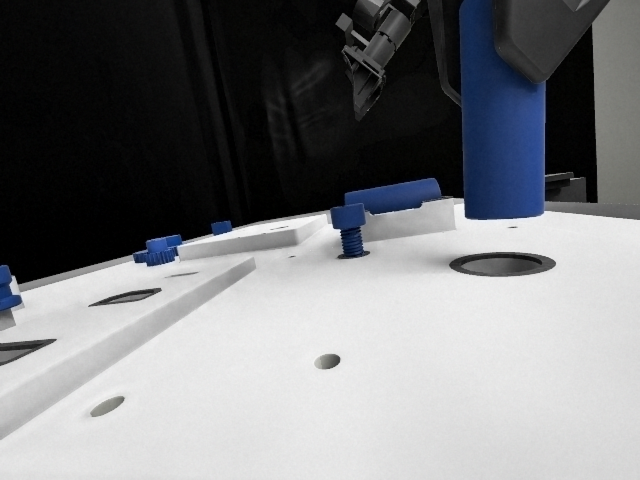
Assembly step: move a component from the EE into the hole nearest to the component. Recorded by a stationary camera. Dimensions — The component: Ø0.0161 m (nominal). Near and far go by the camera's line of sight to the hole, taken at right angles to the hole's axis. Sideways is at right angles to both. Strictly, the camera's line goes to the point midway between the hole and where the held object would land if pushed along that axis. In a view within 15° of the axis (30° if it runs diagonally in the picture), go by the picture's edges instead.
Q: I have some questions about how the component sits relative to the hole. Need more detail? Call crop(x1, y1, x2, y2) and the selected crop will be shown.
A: crop(330, 50, 640, 360)
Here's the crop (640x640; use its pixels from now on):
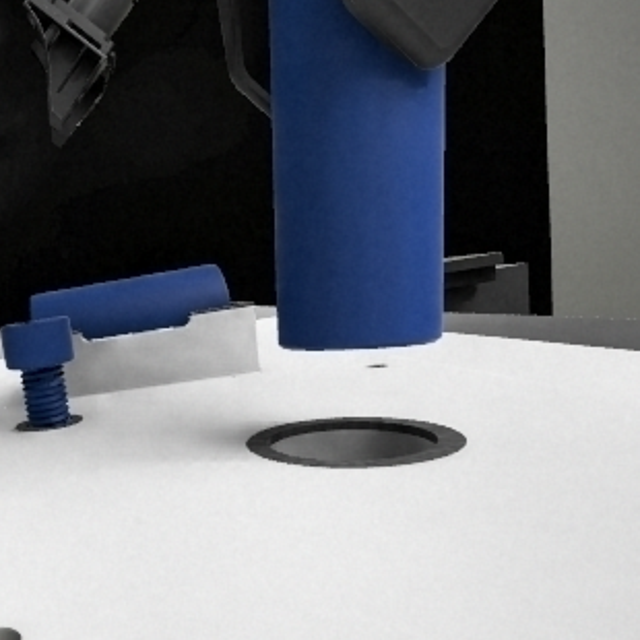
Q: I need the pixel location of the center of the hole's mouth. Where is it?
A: (346, 439)
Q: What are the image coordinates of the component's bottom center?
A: (354, 344)
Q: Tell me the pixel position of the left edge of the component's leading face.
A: (278, 348)
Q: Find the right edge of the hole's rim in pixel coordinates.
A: (438, 437)
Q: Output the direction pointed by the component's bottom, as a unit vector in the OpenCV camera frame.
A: [0.09, 0.99, 0.12]
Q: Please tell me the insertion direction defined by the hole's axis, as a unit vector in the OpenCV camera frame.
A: [0.17, 0.98, 0.13]
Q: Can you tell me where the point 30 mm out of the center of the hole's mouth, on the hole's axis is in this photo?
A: (325, 181)
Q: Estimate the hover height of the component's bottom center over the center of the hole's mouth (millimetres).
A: 11.0
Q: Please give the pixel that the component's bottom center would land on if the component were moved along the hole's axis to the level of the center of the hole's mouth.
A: (361, 434)
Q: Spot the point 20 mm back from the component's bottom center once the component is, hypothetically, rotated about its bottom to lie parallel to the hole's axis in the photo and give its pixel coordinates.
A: (341, 170)
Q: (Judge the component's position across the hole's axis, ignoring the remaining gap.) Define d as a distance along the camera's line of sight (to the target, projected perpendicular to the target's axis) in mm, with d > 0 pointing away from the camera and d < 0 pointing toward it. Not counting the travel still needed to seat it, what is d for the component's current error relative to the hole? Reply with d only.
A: 1.8
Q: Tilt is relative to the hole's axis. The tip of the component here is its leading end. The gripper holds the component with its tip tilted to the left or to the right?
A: The tip is tilted to the left.
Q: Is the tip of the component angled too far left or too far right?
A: Too far left
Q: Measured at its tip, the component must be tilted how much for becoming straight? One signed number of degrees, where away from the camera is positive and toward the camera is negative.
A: +3°
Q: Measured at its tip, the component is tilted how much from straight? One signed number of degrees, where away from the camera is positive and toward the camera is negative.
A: -3°
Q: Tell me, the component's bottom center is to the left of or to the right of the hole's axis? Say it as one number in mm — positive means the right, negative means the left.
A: 1.6
